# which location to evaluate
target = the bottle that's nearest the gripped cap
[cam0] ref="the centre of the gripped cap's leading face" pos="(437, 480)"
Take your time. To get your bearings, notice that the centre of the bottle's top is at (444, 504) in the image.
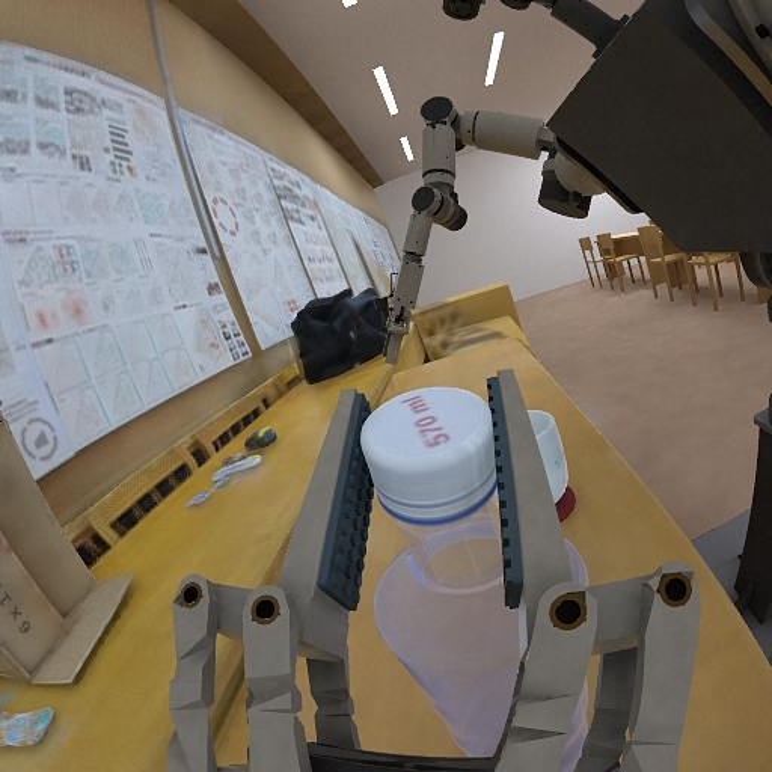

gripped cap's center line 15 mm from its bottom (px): (428, 437)
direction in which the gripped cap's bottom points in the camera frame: [0.23, 0.85, 0.47]
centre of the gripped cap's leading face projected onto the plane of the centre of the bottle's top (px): (443, 497)
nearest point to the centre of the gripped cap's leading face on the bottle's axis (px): (437, 486)
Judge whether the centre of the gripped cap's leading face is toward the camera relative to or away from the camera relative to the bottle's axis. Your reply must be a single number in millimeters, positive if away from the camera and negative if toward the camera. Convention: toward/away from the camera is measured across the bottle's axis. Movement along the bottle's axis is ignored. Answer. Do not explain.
3.6
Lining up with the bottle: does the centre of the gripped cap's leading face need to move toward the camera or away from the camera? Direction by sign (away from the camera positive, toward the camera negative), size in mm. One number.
-3.6
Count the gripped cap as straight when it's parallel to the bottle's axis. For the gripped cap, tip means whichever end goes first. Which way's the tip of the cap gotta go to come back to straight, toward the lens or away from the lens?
Toward
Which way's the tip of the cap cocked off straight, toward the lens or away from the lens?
Away
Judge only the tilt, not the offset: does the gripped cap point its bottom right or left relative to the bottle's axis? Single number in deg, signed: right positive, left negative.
-6
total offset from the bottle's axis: 3.6 mm
